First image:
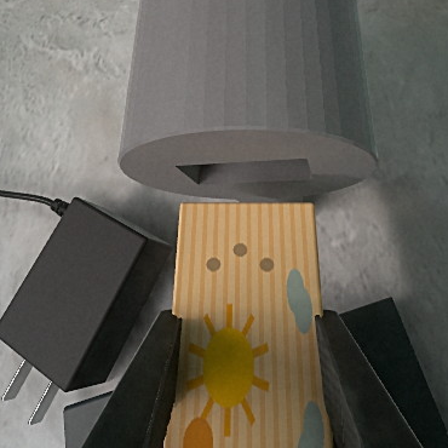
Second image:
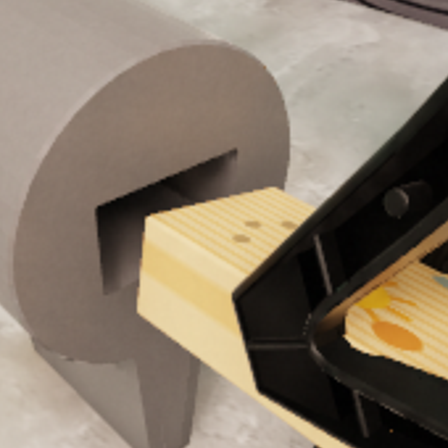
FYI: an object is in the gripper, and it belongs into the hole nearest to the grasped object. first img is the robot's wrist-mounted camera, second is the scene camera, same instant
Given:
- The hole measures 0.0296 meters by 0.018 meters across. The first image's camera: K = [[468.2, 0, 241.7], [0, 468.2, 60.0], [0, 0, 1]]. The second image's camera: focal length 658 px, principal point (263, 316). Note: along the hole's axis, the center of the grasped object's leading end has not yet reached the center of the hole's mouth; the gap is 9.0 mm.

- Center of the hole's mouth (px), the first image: (247, 172)
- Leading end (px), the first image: (247, 212)
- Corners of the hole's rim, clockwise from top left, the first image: (174, 165), (306, 158), (314, 179), (198, 184)
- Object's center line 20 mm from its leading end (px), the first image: (247, 312)
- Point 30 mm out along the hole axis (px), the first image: (247, 318)
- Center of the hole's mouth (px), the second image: (172, 220)
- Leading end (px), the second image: (207, 245)
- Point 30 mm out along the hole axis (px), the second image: (302, 313)
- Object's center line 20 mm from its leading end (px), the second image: (299, 301)
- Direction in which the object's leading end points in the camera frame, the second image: [-0.73, -0.47, 0.50]
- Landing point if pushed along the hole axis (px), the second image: (172, 220)
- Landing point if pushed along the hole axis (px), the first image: (247, 172)
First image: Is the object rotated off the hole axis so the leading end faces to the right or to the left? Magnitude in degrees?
0°
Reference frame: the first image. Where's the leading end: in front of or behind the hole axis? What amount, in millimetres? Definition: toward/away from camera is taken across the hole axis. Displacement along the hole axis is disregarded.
In front, 0.1 mm
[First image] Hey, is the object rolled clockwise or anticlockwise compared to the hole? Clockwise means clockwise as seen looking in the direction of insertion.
Clockwise
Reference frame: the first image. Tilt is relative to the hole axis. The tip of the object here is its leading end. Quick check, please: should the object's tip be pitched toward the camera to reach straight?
Yes
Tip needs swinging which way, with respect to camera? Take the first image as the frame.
Toward the camera.
